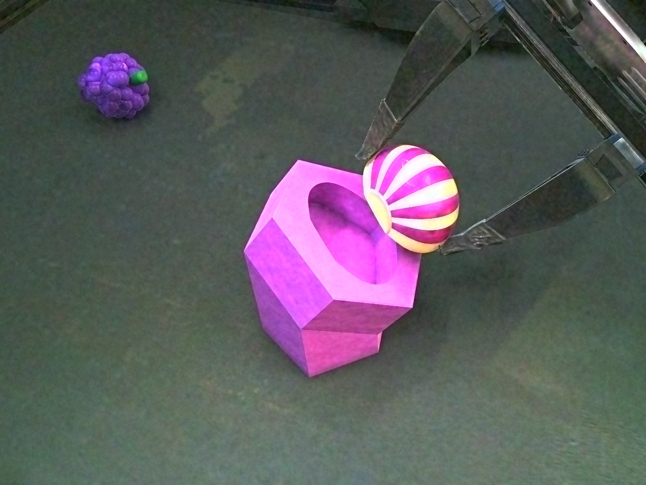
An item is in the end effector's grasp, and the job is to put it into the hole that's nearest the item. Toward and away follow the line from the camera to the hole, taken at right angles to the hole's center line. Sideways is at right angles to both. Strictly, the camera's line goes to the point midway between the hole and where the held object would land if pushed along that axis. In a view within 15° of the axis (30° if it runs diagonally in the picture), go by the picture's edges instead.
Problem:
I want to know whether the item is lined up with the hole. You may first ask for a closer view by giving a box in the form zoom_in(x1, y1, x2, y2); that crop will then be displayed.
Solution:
zoom_in(260, 100, 480, 320)
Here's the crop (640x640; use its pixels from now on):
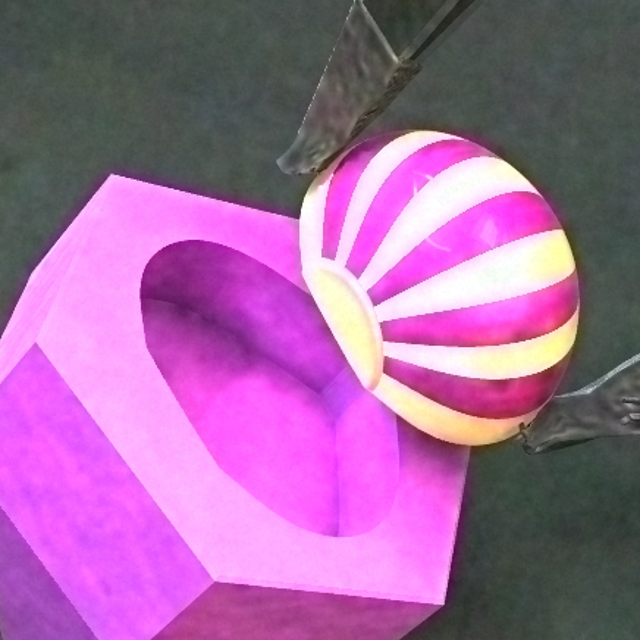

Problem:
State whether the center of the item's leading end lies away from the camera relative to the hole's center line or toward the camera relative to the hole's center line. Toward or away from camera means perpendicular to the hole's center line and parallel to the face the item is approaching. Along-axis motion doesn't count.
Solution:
Away

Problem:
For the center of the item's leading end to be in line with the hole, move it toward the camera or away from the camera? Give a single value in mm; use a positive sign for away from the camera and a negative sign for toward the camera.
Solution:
-18

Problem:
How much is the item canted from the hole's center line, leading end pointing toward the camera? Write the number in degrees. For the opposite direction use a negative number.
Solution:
-17

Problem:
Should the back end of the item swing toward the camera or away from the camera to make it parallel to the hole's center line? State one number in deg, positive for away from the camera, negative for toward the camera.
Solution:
17

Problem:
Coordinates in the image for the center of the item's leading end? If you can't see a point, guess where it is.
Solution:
(425, 297)

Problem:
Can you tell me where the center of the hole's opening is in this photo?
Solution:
(275, 382)

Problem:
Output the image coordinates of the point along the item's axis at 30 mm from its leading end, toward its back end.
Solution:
(513, 213)

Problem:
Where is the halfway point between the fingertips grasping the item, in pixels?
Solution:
(403, 311)

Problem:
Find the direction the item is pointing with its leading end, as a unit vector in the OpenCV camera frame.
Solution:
[-0.36, 0.39, 0.85]

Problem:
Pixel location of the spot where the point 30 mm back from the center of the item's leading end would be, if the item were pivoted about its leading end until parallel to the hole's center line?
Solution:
(538, 189)

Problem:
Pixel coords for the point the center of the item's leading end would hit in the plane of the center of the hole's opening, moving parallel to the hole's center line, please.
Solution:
(350, 369)
